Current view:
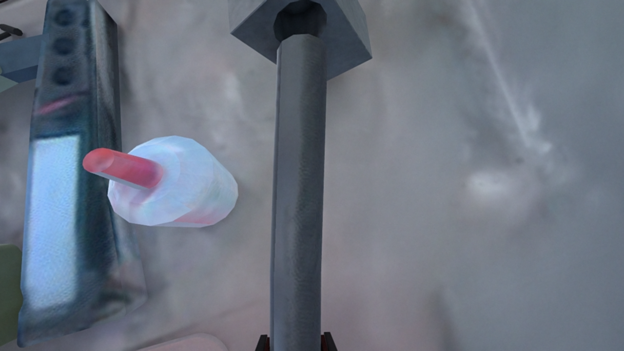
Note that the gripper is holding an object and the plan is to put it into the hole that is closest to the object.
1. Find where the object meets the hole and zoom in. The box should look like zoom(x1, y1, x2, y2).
zoom(120, 0, 460, 340)
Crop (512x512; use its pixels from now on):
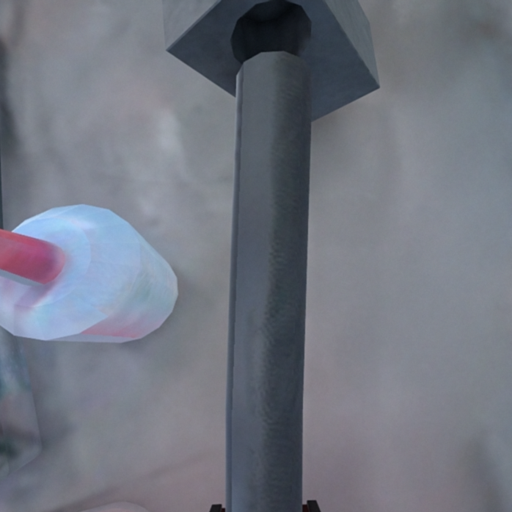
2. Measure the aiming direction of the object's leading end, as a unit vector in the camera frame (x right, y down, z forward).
[0.02, -1.00, 0.07]
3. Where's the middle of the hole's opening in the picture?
(270, 40)
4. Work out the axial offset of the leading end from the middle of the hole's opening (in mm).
17
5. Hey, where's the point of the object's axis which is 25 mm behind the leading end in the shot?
(273, 130)
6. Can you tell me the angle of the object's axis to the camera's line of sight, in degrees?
55
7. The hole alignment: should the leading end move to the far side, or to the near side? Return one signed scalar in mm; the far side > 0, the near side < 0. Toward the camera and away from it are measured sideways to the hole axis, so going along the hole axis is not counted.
-4
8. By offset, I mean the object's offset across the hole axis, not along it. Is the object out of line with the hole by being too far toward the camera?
No
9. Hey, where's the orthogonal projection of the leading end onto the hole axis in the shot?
(274, 73)
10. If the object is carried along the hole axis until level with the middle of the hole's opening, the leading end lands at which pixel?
(270, 48)
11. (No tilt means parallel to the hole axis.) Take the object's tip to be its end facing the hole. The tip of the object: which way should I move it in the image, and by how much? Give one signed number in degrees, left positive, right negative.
8°
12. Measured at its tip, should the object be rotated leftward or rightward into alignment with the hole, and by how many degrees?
Leftward, 8°
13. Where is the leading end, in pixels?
(274, 79)
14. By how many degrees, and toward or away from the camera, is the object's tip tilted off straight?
3 degrees, toward the camera.
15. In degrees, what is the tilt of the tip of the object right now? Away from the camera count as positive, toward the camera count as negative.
-3°
